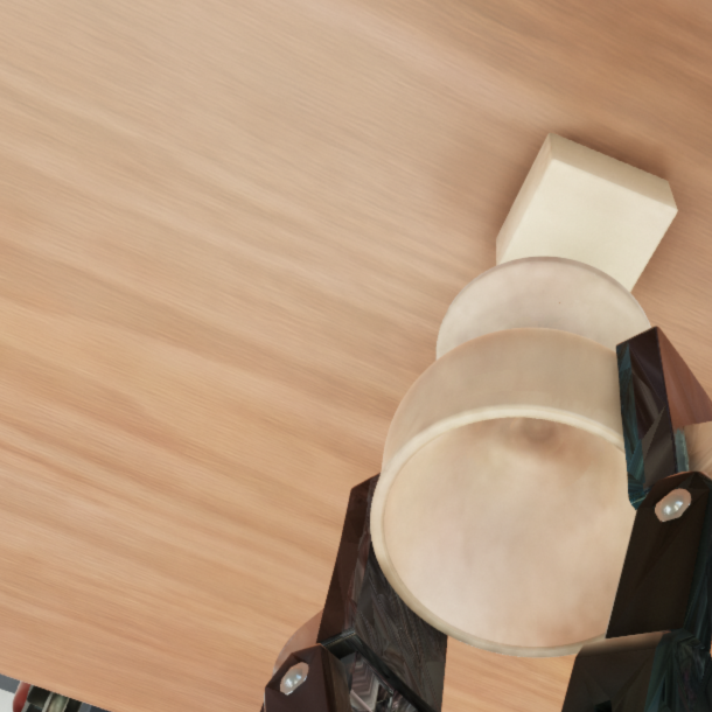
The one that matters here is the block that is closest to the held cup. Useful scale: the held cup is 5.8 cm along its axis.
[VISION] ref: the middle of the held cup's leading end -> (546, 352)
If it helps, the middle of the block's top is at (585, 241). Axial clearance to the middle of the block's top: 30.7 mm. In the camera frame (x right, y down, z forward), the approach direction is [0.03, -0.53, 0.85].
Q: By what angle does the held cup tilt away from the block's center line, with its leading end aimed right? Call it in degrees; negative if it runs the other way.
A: +5
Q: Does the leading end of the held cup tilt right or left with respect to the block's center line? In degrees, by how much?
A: right, 5 deg
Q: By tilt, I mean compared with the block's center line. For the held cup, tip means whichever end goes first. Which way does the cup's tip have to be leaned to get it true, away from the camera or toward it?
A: Toward
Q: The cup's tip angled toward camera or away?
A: away
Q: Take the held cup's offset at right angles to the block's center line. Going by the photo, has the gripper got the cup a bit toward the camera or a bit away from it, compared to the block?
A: A bit away from the camera, 6.4 mm.
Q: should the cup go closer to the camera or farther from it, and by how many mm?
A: closer to the camera, 6.4 mm
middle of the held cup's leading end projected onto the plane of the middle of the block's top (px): (541, 272)
